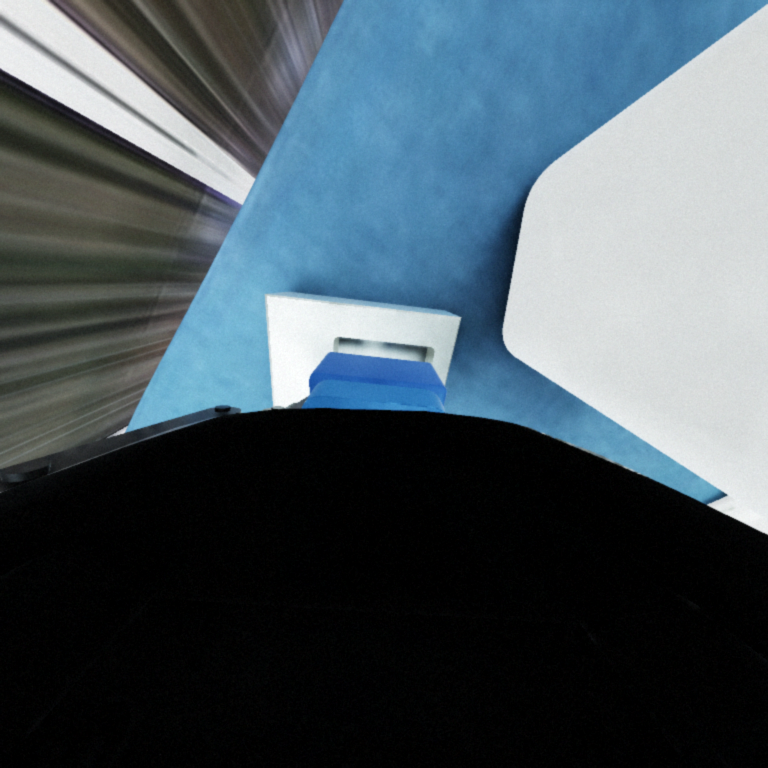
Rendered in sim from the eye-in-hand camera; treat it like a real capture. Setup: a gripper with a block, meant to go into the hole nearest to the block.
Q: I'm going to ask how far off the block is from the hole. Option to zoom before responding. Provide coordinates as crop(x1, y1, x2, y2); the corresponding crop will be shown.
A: crop(260, 280, 490, 510)
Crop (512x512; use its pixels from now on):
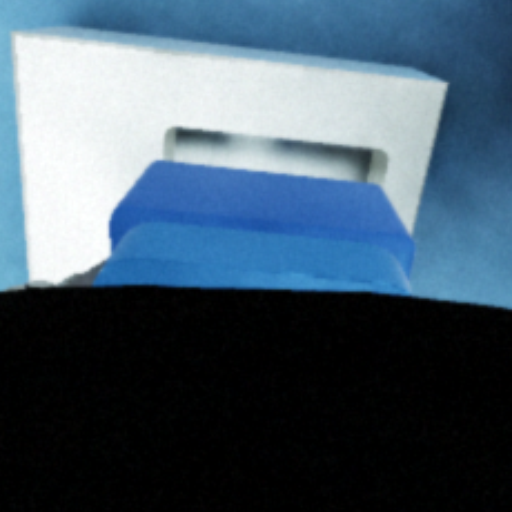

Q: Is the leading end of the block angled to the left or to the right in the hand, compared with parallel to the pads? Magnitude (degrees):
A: Hard to tell from this view: somewhere between 30° left and 4° right. I'd look again from closer, or from another side.

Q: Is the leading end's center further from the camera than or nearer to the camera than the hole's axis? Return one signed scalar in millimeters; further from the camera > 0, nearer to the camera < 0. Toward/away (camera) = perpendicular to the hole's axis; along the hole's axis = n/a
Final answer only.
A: 4.8

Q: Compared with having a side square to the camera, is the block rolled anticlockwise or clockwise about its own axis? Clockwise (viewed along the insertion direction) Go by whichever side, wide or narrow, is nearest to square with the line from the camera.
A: Clockwise

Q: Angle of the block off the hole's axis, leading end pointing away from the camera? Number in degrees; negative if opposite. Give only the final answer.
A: 0
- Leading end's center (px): x=256, y=277
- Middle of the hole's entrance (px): x=266, y=241
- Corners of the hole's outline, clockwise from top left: x=163, y=125, x=391, y=150, x=352, y=338, x=157, y=321
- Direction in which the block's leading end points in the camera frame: [0.00, -0.39, 0.92]
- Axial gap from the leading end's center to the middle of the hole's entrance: 15.0 mm
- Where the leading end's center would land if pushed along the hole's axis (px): x=257, y=255
